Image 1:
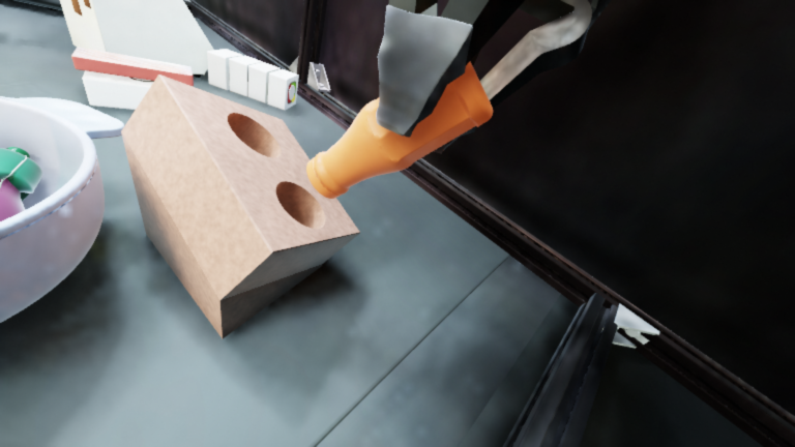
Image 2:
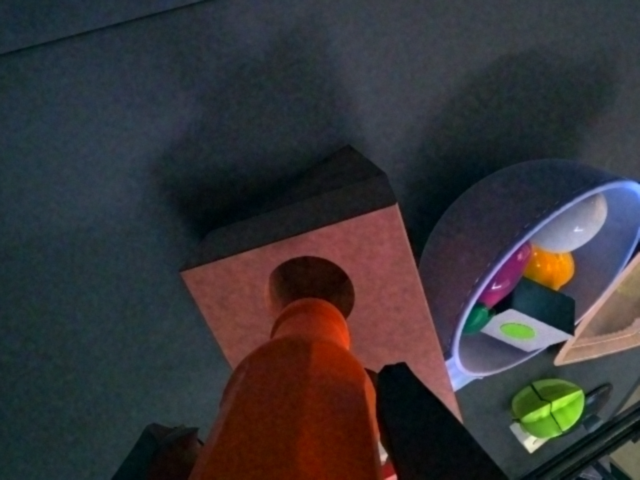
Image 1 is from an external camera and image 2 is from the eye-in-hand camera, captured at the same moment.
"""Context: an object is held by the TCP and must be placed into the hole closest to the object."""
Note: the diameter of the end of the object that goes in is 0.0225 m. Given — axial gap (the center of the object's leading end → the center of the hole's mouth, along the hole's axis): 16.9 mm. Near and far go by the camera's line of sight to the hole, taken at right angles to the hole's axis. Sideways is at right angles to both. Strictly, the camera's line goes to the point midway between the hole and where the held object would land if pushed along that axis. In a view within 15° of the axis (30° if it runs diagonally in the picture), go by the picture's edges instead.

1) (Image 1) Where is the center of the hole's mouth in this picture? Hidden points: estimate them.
(302, 204)
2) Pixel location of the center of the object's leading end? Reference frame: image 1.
(322, 179)
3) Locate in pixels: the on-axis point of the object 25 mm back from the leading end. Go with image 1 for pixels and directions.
(365, 152)
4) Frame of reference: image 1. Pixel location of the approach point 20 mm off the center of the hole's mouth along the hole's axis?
(330, 177)
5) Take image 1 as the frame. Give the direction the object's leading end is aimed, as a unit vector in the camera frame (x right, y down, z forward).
[-0.82, 0.40, 0.42]
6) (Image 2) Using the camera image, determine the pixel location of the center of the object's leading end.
(311, 331)
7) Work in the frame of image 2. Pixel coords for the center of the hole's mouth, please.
(309, 296)
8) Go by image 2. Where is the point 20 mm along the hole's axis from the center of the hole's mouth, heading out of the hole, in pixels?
(303, 336)
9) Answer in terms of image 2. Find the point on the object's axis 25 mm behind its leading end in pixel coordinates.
(304, 378)
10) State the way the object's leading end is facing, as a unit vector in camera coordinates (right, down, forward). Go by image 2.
[0.04, -0.18, 0.98]
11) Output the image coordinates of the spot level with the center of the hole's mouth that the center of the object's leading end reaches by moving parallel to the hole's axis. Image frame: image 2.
(314, 299)
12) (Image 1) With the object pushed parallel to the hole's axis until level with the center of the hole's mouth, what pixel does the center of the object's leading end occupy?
(298, 202)
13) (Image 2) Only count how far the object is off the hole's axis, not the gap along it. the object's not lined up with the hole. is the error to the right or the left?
to the right
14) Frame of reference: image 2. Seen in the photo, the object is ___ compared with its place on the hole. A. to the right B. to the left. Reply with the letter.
A
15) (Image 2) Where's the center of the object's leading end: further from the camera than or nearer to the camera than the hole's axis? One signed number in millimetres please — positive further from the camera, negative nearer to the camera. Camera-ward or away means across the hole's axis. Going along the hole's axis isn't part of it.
+0.5
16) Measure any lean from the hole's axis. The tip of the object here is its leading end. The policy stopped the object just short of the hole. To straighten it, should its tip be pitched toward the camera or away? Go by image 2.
Its tip should be pitched toward the camera.
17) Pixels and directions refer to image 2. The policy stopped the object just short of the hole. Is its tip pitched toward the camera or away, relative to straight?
Its tip is pitched away from the camera.
